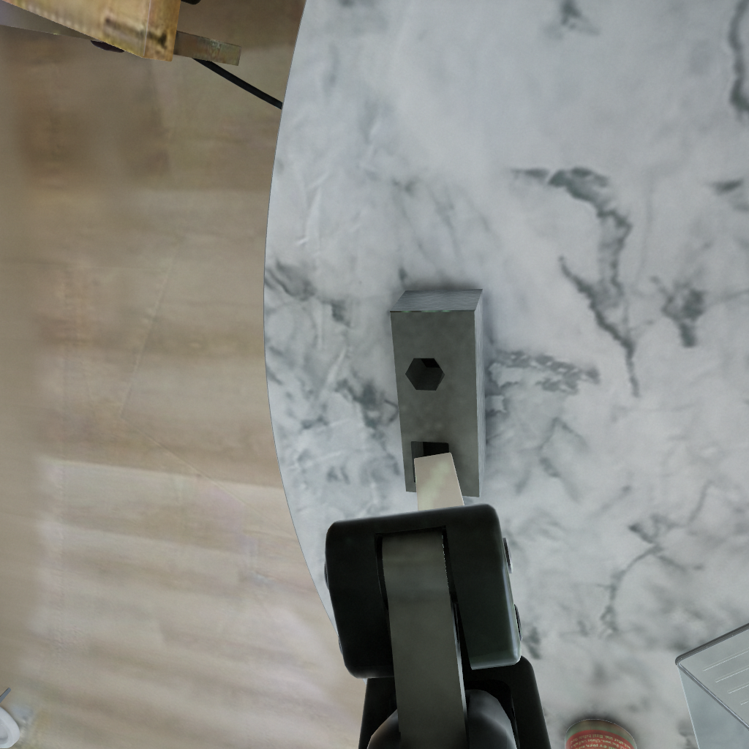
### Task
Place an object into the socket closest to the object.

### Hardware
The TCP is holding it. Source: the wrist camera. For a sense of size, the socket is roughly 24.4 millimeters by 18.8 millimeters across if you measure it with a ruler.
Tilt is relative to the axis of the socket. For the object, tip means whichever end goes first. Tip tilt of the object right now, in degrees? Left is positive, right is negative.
+9°

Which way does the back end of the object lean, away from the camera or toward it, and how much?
Toward the camera, 15 degrees.

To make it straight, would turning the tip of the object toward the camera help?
Yes

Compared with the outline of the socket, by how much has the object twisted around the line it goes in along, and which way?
Anticlockwise, 7°.

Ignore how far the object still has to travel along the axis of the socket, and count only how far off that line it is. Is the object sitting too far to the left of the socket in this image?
No

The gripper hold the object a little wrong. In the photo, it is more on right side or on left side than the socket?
Right side
